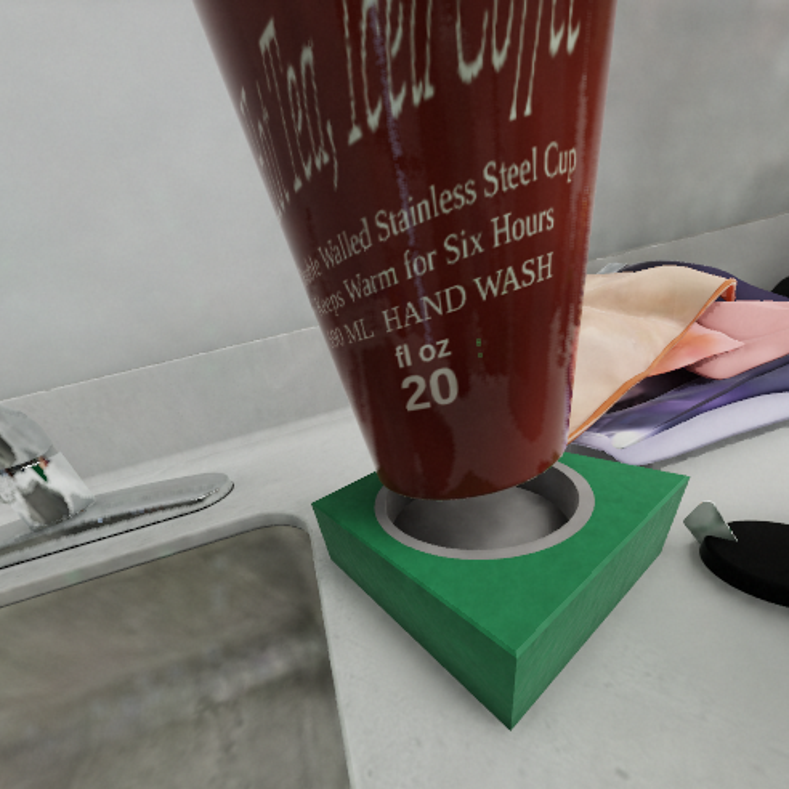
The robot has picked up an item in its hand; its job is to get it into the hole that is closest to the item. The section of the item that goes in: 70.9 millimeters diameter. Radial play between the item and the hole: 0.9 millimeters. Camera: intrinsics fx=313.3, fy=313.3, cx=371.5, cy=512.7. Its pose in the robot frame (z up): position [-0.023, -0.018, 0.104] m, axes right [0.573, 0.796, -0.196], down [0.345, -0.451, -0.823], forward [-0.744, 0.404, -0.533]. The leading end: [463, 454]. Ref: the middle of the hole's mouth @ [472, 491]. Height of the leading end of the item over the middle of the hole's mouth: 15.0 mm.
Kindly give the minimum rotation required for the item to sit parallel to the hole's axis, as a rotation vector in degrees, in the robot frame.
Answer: [-4, 4, 0]
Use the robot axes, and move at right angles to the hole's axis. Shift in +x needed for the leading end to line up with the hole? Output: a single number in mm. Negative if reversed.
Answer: 4.5
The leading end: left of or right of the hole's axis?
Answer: left
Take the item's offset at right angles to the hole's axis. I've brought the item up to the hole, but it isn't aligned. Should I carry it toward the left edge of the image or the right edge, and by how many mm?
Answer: The right edge, 3.1 mm
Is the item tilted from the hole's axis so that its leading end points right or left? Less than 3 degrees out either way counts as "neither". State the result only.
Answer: right
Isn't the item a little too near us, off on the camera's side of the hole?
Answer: No
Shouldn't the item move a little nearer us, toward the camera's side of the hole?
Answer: Yes
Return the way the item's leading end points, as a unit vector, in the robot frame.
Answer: [0.07, 0.06, -1.00]
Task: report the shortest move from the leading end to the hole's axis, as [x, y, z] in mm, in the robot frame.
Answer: [4.5, -0.5, 0.0]
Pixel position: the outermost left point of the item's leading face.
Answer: [380, 468]
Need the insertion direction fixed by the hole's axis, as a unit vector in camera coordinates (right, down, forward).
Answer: [0.20, 0.82, 0.53]
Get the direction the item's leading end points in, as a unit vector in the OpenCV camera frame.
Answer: [0.28, 0.81, 0.51]
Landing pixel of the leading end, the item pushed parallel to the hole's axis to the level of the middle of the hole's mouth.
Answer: [464, 487]
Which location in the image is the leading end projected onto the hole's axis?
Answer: [471, 457]
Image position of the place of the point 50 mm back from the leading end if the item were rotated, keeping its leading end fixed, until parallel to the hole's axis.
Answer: [456, 303]
